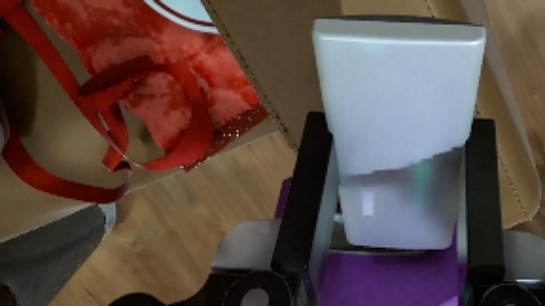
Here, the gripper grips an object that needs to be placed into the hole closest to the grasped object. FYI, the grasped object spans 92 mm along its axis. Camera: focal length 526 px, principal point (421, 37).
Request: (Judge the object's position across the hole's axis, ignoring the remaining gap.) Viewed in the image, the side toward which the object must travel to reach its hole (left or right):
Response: Left
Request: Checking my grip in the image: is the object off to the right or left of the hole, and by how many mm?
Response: Right, 10.3 mm
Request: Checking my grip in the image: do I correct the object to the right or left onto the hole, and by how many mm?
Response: Left, 10.3 mm
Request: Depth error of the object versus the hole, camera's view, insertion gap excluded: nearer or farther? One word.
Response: nearer
